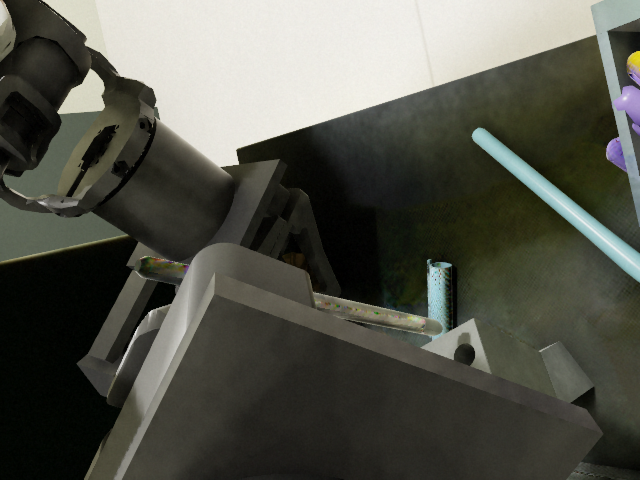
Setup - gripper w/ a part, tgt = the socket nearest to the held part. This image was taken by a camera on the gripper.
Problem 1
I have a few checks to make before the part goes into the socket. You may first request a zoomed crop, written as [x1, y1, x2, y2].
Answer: [390, 280, 510, 400]
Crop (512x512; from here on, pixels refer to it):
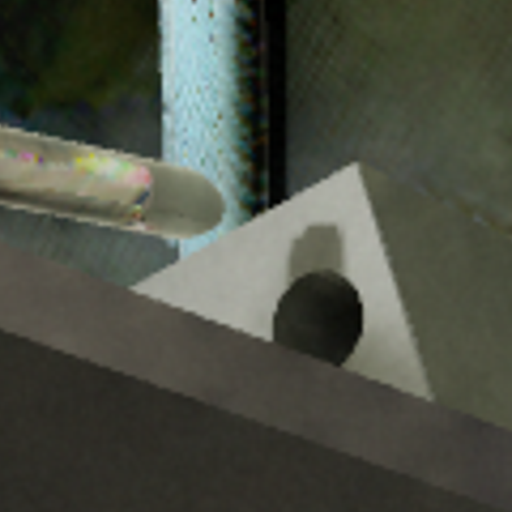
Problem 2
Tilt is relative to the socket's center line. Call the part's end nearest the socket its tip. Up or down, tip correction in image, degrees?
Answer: Down 8.1°
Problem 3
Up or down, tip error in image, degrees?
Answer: Up 8.1°
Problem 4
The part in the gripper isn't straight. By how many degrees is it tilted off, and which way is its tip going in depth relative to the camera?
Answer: 4.7°, tip away from the camera
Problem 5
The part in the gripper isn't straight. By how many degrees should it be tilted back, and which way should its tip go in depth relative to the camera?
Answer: 4.7°, tip toward the camera
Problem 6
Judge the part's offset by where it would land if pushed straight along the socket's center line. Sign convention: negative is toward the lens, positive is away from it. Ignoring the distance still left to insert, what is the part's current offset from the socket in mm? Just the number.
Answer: 2
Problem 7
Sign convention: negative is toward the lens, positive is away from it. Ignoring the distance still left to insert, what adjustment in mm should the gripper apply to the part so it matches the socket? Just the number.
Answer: -2
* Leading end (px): (204, 208)
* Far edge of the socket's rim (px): (276, 303)
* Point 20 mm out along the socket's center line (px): (192, 266)
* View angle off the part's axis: 36.1°
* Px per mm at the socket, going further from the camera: 8.6
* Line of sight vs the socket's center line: 37.3°
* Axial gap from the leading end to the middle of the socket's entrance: 19 mm
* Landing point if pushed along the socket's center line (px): (320, 263)
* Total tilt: 9.3°
